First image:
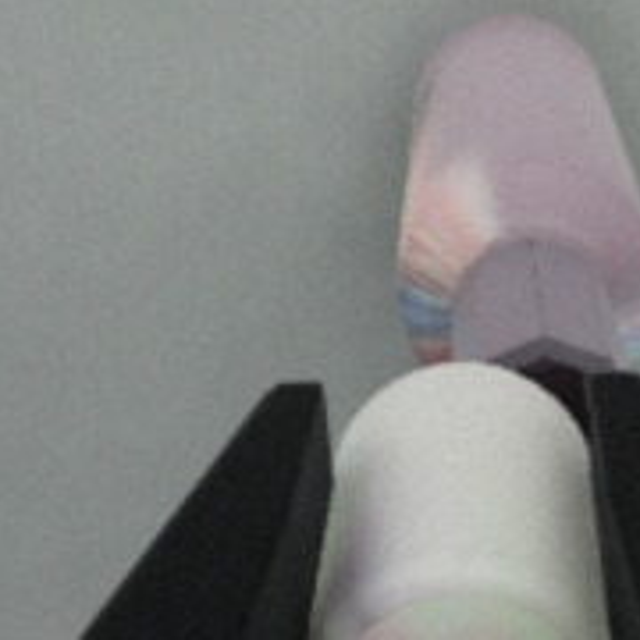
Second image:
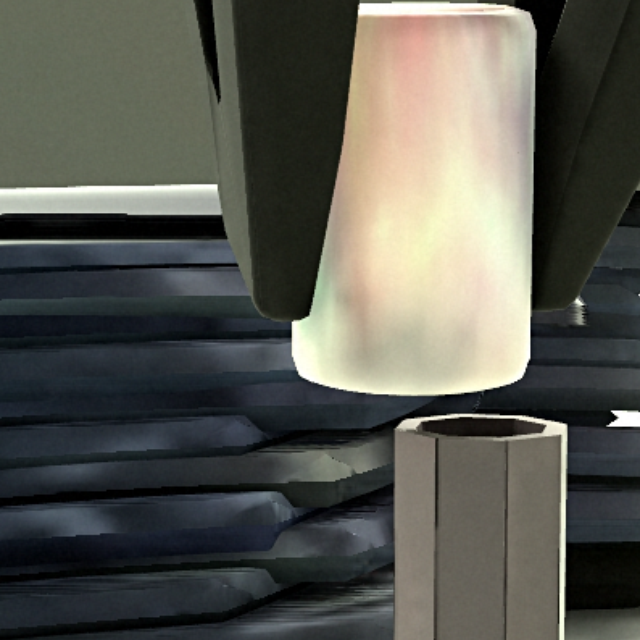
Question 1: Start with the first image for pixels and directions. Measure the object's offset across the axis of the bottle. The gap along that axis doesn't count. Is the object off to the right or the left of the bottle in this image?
The left
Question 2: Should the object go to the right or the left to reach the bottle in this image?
The right
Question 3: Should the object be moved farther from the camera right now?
No
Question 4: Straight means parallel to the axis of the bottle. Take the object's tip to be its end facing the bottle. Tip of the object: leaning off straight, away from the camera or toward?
Toward
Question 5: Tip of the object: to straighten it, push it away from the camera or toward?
Away
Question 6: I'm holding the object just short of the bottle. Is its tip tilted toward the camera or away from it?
Toward the camera.
